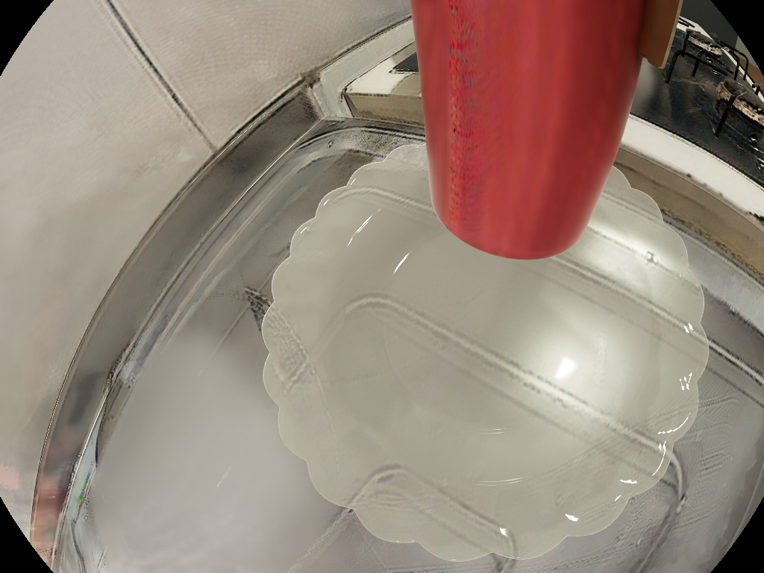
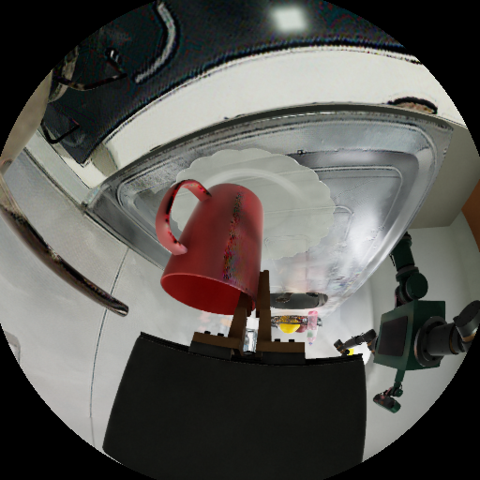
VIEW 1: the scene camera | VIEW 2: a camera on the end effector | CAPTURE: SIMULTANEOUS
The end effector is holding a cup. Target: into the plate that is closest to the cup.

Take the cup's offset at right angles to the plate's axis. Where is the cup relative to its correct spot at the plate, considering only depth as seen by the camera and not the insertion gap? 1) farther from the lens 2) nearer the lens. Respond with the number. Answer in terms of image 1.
1
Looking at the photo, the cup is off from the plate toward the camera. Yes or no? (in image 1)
No
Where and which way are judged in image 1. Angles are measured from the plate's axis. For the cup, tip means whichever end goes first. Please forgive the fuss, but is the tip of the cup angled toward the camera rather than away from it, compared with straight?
Yes
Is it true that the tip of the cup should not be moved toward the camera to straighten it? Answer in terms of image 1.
Yes
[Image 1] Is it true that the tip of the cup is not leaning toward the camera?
No
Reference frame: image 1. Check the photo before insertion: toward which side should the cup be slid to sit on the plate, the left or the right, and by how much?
The left, 4.8 mm
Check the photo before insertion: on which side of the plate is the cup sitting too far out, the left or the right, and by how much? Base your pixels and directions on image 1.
The right, 4.8 mm
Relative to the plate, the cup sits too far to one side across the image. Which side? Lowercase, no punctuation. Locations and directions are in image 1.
right
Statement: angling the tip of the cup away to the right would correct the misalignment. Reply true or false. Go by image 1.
true
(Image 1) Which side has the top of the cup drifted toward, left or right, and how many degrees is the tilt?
Right, 5°
